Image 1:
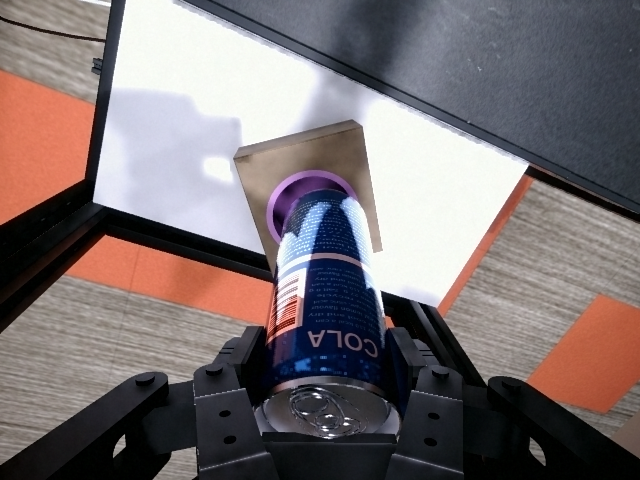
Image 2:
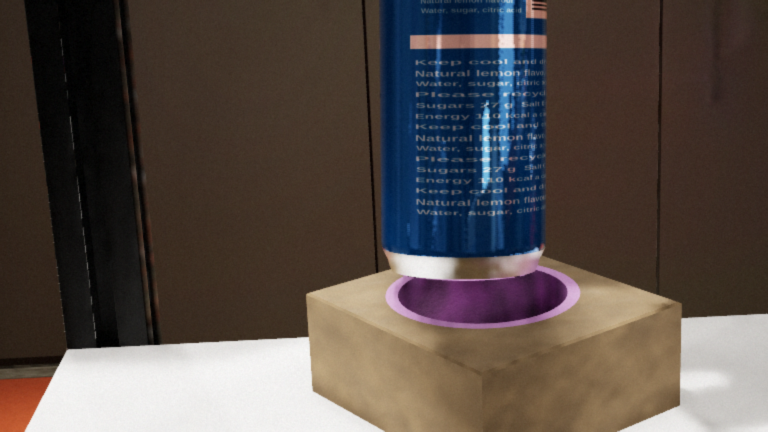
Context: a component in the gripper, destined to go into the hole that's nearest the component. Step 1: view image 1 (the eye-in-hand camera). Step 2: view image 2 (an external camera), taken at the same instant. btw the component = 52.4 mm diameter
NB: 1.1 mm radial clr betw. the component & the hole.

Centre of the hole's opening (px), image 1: (313, 216)
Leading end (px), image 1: (325, 220)
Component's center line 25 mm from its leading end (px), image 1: (325, 242)
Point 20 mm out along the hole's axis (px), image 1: (316, 228)
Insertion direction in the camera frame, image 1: [-0.10, -0.43, 0.90]
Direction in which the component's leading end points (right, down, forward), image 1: [0.01, -0.57, 0.82]
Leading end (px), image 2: (463, 270)
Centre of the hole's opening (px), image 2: (482, 292)
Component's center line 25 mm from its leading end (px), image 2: (463, 192)
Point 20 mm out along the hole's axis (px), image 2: (480, 233)
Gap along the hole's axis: 9 mm
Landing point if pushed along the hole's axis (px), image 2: (464, 296)
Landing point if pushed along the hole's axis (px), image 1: (323, 215)

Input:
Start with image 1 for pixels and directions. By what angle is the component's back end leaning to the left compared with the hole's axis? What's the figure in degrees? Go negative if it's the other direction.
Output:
+8

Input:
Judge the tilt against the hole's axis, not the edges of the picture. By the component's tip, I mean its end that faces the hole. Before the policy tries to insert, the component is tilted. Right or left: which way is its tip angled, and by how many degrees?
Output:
Right, 8 degrees

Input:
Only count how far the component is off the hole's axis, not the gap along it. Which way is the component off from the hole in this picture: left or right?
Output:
right

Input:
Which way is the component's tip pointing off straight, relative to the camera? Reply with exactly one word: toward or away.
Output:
toward

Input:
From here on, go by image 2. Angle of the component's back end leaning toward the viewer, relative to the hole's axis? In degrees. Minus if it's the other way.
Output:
-11

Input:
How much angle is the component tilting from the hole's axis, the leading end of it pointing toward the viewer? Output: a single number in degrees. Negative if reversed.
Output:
+11
